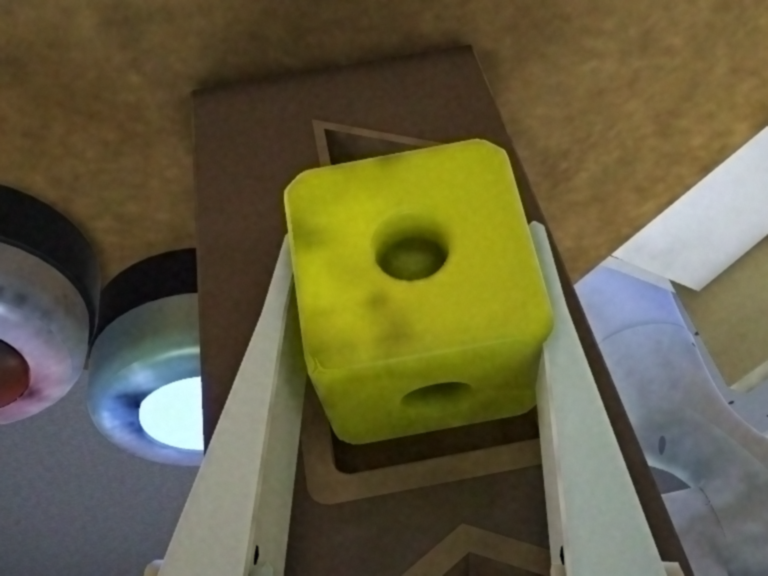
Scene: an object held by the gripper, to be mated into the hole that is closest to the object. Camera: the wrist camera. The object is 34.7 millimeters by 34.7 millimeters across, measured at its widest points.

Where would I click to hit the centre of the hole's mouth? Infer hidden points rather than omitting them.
(423, 365)
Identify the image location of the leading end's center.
(421, 341)
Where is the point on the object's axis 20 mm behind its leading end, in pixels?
(415, 290)
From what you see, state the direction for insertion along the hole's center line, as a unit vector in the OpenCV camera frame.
[0.07, 0.64, 0.76]
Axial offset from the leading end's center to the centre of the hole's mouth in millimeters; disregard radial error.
6.9 mm
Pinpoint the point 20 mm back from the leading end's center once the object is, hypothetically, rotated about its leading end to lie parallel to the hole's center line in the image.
(416, 267)
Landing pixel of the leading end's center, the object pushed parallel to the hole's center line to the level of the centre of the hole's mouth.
(423, 363)
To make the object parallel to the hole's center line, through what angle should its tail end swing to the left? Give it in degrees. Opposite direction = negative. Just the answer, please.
-1
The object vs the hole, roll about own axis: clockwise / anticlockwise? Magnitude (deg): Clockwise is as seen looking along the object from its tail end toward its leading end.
clockwise, 1 deg
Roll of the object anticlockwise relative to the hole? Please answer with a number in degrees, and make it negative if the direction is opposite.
-1
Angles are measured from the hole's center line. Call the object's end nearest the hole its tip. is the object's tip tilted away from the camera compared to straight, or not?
yes
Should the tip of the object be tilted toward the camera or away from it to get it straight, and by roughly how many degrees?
Toward the camera, 13°
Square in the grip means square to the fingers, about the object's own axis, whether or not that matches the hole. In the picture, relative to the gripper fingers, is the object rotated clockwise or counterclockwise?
It's rotated counterclockwise.
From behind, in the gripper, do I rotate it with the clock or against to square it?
with
